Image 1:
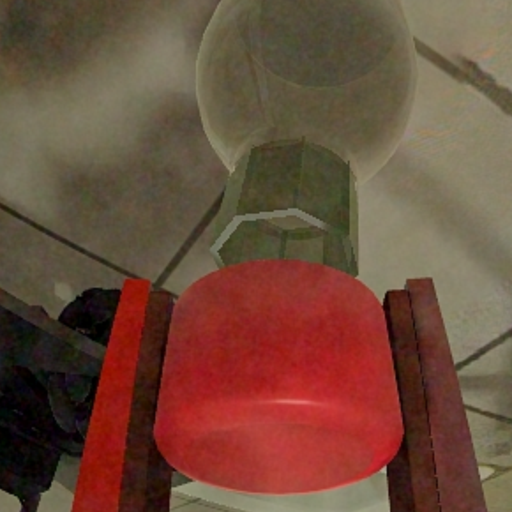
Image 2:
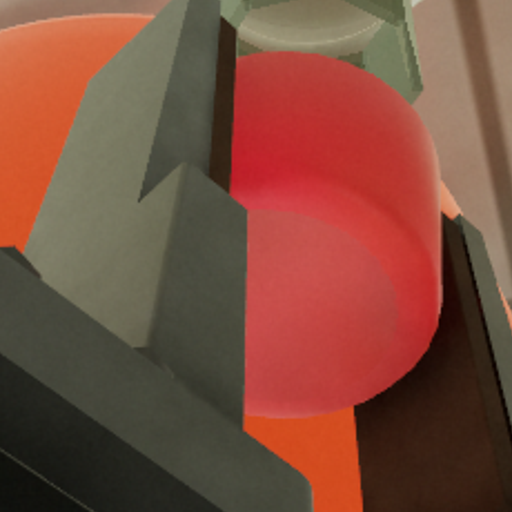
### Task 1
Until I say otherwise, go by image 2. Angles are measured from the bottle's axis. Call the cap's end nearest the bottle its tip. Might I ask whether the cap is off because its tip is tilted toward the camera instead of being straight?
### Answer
No

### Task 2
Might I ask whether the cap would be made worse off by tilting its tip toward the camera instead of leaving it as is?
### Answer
No

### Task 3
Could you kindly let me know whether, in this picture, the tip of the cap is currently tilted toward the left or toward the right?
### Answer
The tip is tilted toward the right.

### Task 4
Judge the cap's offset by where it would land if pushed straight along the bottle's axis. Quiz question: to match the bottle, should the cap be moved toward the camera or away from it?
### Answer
Toward it

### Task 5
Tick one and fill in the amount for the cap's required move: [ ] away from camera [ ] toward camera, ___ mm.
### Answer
Toward camera, 1.7 mm

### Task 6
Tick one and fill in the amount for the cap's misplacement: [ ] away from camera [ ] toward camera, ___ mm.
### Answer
Away from camera, 1.7 mm

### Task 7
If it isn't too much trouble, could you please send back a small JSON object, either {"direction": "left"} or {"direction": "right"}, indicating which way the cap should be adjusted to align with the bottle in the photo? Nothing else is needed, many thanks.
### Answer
{"direction": "right"}

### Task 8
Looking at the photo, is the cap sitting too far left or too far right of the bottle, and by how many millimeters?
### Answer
Too far left, 2.3 mm

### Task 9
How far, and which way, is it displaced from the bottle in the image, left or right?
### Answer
2.3 mm left
